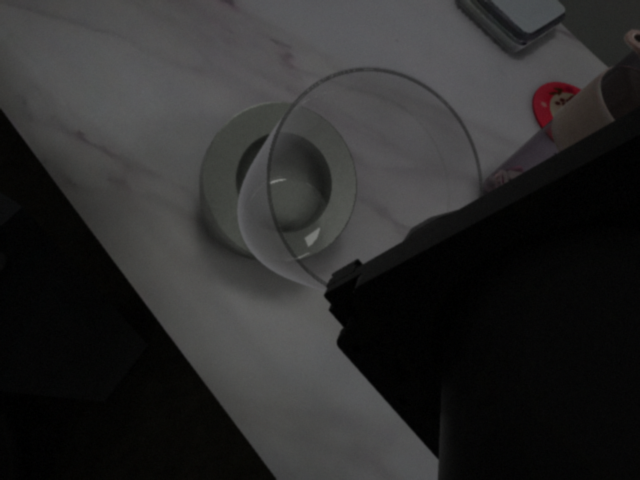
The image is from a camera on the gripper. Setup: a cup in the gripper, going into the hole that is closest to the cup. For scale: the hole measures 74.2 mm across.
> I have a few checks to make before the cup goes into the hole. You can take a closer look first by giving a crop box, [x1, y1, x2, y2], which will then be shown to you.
[70, 10, 450, 390]
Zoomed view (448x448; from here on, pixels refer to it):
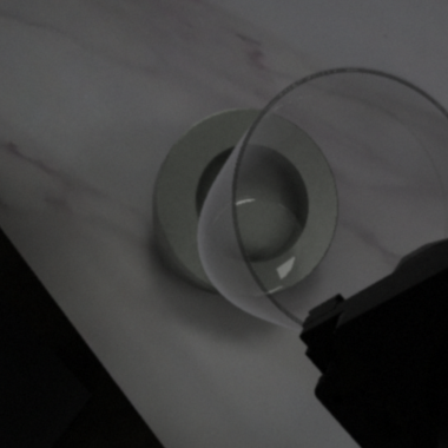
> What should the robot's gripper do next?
Swing the cup's back end 4 degrees down in the image and 4 degrees away from the camera, pivoting on its leading end. Shift the cup 2.6 cm up in the image and 0.7 cm away from the camera. Then guide it straight in.
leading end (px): (255, 245)
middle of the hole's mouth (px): (254, 203)
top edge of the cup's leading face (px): (244, 195)
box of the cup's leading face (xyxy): [204, 194, 304, 296]
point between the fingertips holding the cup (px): (424, 263)
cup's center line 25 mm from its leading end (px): (265, 242)
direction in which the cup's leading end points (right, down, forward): [-0.30, 0.03, 0.95]
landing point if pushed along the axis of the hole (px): (251, 245)
